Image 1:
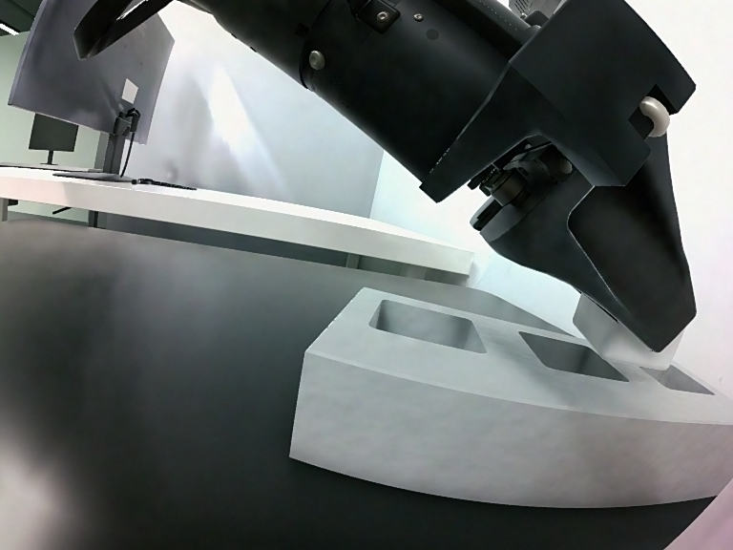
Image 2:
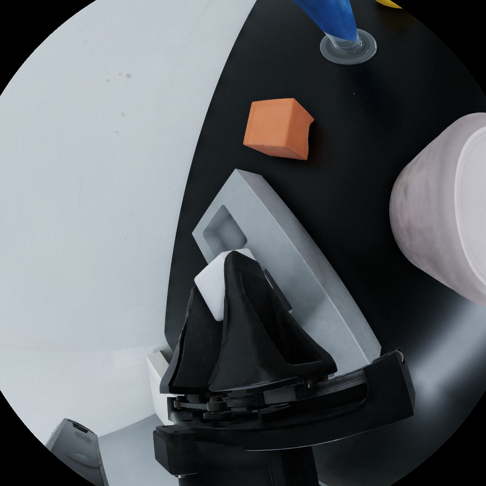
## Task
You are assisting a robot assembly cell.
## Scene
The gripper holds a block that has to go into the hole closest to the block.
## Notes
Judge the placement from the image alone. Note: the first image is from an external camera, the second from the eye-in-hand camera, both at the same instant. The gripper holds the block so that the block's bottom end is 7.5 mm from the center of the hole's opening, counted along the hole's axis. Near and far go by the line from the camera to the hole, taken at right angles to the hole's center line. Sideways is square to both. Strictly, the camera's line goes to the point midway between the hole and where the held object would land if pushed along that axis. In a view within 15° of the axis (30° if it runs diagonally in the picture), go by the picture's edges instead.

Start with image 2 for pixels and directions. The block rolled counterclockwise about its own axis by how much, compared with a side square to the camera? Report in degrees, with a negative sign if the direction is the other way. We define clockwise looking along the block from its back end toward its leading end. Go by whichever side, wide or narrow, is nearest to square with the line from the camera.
12.3
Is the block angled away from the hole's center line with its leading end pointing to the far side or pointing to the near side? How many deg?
Far side, 6.3°
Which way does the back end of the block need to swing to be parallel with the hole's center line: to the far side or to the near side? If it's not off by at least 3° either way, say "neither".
Far side
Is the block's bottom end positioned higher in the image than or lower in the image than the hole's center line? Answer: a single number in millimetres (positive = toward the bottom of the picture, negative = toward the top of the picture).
-17.2
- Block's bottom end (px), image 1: (617, 347)
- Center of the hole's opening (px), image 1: (571, 355)
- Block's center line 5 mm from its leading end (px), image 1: (622, 335)
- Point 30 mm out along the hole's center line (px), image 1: (596, 277)
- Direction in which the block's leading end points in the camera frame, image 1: [-0.17, 0.94, 0.28]
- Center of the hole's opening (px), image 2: (261, 299)
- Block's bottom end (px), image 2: (245, 280)
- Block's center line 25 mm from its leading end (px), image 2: (220, 289)
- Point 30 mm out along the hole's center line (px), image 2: (231, 315)
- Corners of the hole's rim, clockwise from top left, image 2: (233, 289), (263, 264), (294, 311), (258, 329)
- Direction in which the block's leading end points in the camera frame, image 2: [0.58, -0.06, 0.81]
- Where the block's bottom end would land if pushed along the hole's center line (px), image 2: (252, 277)
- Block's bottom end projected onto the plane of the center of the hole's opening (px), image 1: (609, 366)
